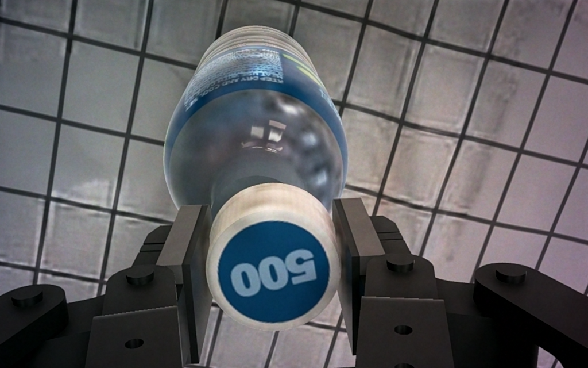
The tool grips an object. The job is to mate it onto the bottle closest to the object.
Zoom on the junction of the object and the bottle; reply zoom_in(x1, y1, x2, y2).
zoom_in(190, 130, 390, 330)
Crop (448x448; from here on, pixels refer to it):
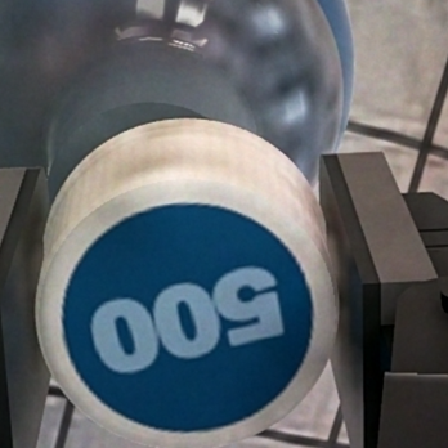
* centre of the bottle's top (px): x=150, y=201
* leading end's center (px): x=186, y=253
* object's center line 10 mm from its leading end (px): x=187, y=291
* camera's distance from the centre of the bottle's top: 17.2 cm
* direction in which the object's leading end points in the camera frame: [-0.04, -0.30, 0.95]
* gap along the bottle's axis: 14.9 mm
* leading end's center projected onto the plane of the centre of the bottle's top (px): x=183, y=200
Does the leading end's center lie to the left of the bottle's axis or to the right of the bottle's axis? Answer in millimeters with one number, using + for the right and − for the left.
3.9
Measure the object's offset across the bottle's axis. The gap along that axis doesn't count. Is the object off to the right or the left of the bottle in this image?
The right
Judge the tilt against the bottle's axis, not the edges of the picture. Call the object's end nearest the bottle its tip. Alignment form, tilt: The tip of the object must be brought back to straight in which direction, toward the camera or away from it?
The tip must be brought back 2° toward the camera.
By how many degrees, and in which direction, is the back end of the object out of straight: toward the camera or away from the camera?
2°, toward the camera
